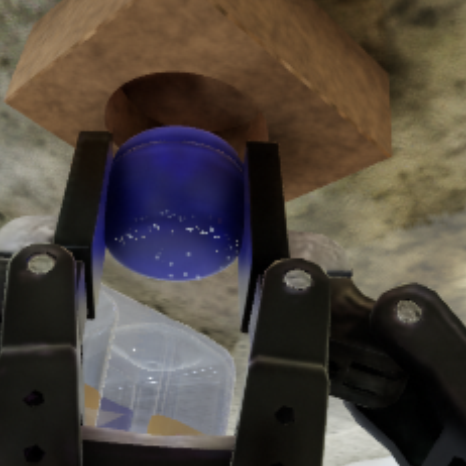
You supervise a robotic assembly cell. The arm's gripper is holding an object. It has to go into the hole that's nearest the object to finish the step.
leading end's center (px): (177, 164)
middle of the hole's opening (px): (185, 129)
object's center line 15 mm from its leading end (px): (174, 221)
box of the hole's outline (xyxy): [103, 71, 268, 178]
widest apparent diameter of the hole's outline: 167 px
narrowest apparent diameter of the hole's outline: 104 px
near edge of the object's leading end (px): (185, 123)
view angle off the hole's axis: 51°
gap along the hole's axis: 4.8 mm
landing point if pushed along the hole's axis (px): (181, 147)
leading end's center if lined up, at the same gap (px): (182, 146)
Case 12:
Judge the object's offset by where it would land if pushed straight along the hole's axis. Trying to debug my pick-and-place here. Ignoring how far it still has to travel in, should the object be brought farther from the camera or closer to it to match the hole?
Closer
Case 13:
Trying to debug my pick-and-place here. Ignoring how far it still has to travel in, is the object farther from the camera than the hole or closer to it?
Farther
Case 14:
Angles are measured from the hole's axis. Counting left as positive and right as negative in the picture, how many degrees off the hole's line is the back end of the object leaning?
-5°
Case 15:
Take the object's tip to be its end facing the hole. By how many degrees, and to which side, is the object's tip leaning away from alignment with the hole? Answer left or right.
5 degrees, left
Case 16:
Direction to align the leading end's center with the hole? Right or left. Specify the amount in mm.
0.3 mm right
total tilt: 5°
